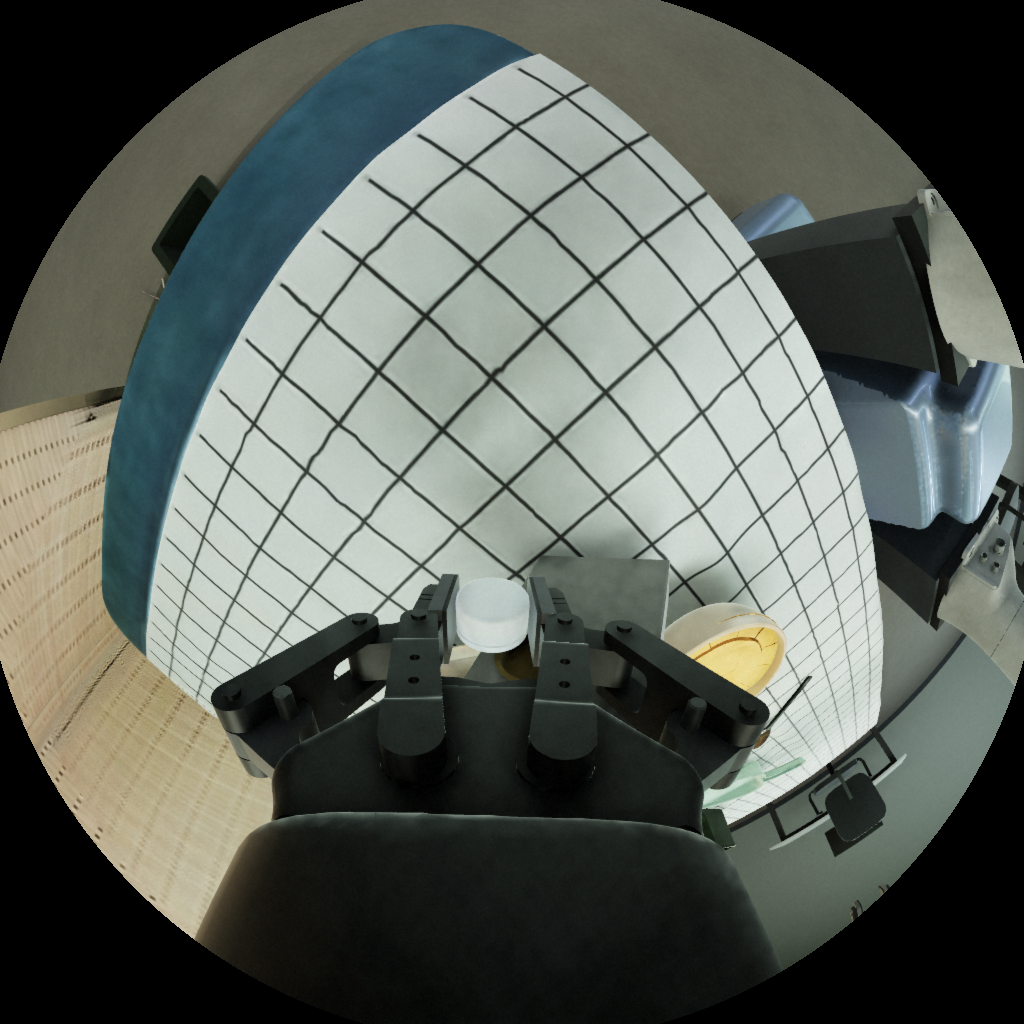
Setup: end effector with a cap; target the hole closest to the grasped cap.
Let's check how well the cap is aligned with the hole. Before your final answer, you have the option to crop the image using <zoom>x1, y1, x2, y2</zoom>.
<zoom>390, 540, 610, 760</zoom>
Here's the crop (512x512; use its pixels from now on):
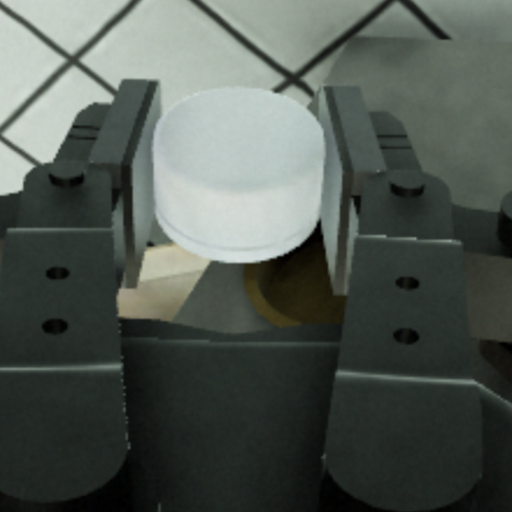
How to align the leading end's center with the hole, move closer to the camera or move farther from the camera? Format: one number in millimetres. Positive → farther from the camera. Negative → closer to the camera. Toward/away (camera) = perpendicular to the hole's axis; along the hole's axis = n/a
-6.8
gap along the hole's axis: 15.0 mm
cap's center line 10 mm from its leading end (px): [238, 162]
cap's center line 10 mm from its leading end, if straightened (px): [224, 163]
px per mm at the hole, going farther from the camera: 3.7
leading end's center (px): [237, 203]
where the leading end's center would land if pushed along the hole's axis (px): [256, 257]
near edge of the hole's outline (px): [363, 320]
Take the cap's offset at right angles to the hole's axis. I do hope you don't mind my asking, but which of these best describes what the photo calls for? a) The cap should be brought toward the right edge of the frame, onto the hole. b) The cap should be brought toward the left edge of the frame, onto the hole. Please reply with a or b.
a
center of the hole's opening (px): [340, 258]
